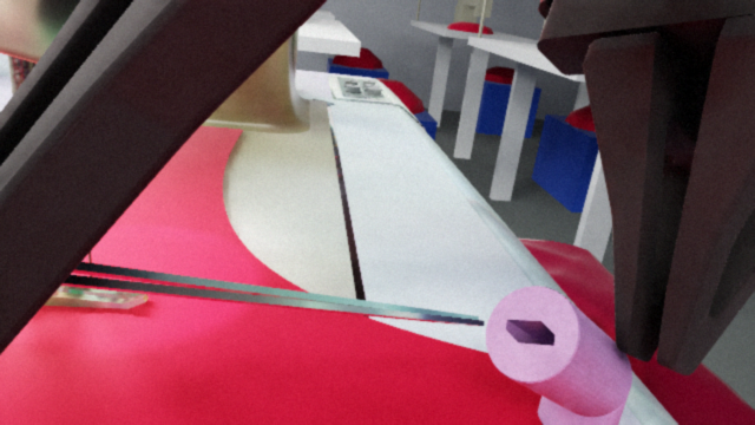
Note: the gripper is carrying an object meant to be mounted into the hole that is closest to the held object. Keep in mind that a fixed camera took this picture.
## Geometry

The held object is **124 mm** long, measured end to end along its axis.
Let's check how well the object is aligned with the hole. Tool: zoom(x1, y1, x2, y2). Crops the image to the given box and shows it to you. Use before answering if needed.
zoom(300, 115, 610, 425)
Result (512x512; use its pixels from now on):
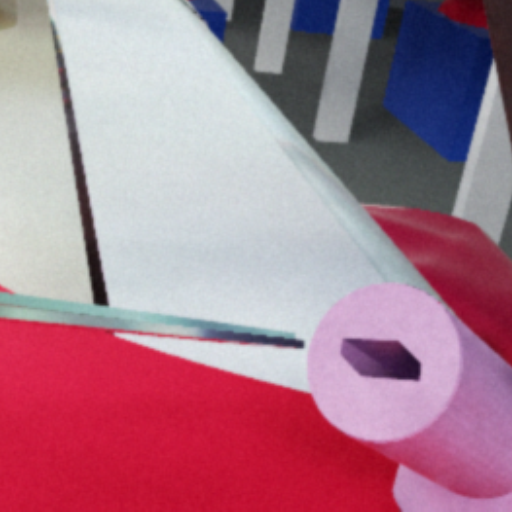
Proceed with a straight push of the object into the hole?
No. Tilt the object's rear end 10° right and 11° up in the image, pivoting on its leading end. Shift the object 2.6 mm right and 4.3 mm up in the image. Then push it straight in.
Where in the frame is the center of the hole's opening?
(379, 358)
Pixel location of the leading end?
(284, 340)
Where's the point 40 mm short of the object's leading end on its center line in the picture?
(25, 309)
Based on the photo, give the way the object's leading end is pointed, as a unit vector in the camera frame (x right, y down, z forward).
[0.72, 0.20, 0.66]
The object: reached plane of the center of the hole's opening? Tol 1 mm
no
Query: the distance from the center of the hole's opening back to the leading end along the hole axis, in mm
23.7 mm
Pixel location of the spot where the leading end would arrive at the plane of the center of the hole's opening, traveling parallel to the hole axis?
(366, 392)
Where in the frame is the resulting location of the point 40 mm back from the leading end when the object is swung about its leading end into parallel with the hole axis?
(78, 209)
